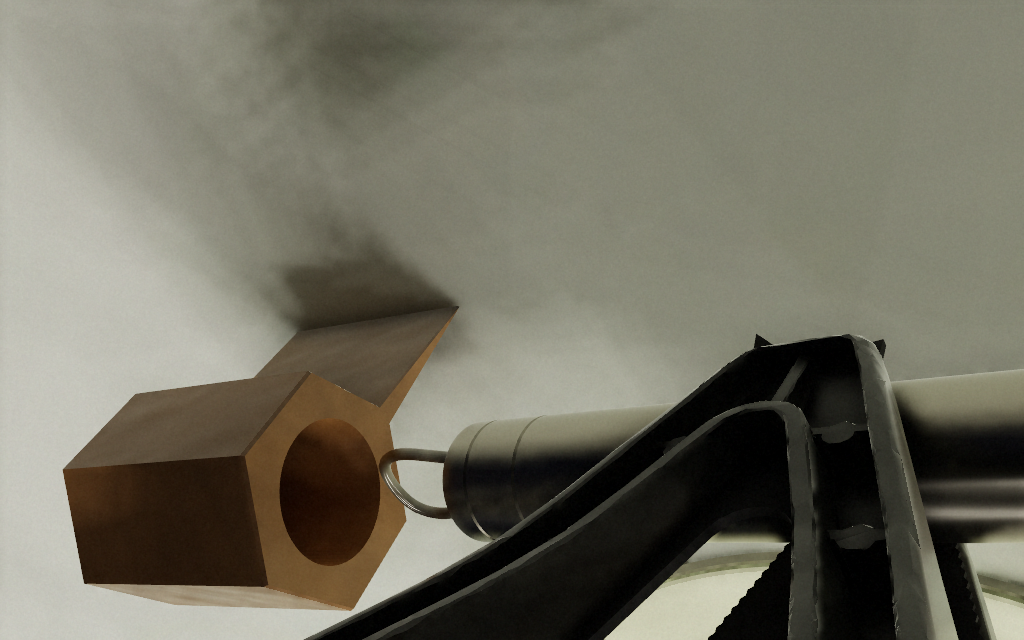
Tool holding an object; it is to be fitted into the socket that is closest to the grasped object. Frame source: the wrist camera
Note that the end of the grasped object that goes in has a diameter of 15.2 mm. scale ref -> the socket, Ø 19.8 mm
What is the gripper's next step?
Tilt the object's tail end 7° farther from the camera, pivoting on its leading end. Move the object 6.0 mm closer to the camera. Then push it straight in.
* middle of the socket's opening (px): (332, 491)
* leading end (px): (389, 485)
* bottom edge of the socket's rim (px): (334, 565)
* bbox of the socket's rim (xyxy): [279, 418, 380, 565]
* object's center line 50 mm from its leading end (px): (710, 469)
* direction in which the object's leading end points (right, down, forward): [-0.76, 0.14, 0.63]
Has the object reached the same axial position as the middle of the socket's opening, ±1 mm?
no
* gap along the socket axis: 5.0 mm
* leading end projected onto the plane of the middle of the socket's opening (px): (362, 487)
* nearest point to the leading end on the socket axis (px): (360, 489)
